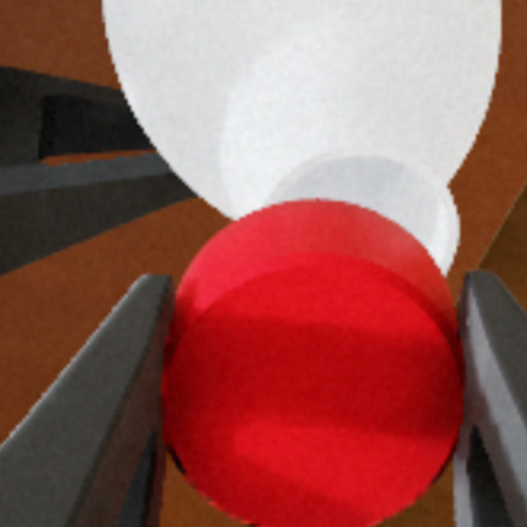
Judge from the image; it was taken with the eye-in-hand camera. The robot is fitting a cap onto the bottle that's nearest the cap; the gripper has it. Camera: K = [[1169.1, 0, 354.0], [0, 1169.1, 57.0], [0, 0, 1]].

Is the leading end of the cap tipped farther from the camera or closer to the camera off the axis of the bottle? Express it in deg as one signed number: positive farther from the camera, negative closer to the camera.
8
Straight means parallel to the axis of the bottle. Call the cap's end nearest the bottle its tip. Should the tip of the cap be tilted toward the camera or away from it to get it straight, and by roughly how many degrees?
Toward the camera, 8°
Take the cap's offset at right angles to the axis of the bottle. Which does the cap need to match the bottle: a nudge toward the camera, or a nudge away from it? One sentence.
It needs a nudge toward the camera.
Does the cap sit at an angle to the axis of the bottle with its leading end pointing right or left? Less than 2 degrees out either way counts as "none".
right
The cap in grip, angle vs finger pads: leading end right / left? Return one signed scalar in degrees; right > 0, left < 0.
0
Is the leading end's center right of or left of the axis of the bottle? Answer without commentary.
left
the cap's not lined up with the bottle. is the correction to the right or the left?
to the right
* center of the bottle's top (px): (357, 238)
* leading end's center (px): (313, 331)
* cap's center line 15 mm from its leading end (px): (313, 402)
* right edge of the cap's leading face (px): (454, 307)
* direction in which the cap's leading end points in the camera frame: [-0.03, -0.23, 0.97]
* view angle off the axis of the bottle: 30 degrees
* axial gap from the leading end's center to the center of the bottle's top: 14 mm
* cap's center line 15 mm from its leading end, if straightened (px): (326, 419)
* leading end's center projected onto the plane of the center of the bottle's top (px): (304, 266)
